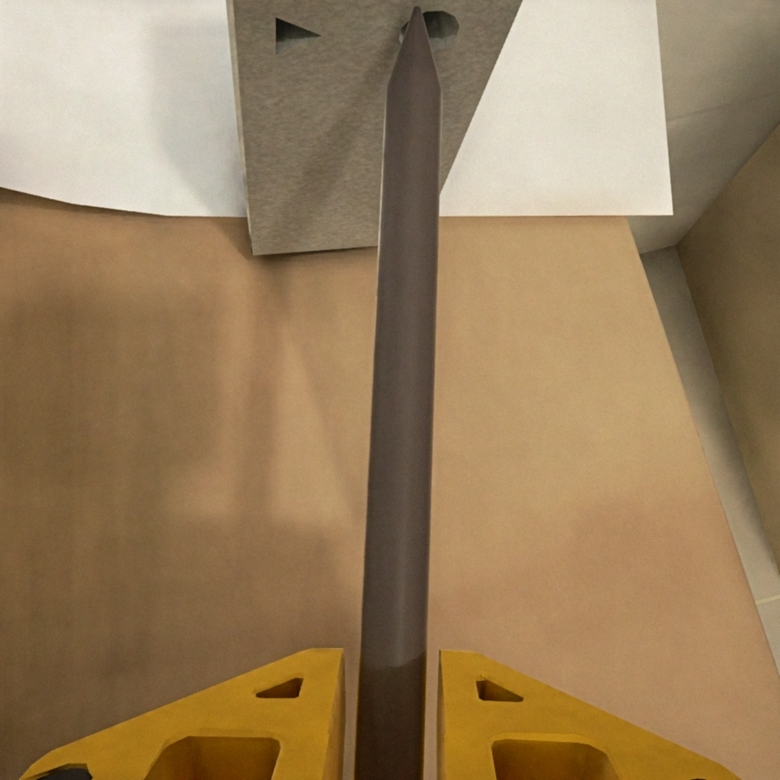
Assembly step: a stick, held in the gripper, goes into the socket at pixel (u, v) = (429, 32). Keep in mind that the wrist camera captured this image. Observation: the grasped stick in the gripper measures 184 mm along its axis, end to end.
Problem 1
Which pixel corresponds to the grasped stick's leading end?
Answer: [417, 6]

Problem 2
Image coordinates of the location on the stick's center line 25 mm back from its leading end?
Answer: [411, 157]

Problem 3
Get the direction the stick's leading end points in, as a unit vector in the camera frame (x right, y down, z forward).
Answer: [0.04, -0.97, 0.22]

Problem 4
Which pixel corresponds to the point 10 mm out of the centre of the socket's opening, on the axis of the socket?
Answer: [439, 86]

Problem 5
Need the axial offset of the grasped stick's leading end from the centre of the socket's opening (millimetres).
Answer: 2

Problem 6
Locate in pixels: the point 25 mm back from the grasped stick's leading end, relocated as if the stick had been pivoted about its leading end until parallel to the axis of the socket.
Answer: [444, 154]

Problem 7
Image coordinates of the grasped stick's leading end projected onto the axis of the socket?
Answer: [430, 41]

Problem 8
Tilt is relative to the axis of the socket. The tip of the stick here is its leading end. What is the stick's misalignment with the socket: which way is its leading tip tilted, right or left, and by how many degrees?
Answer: Right, 10.8 degrees

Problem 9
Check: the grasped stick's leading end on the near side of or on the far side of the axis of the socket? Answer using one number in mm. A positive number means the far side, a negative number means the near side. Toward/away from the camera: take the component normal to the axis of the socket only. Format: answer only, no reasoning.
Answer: -8
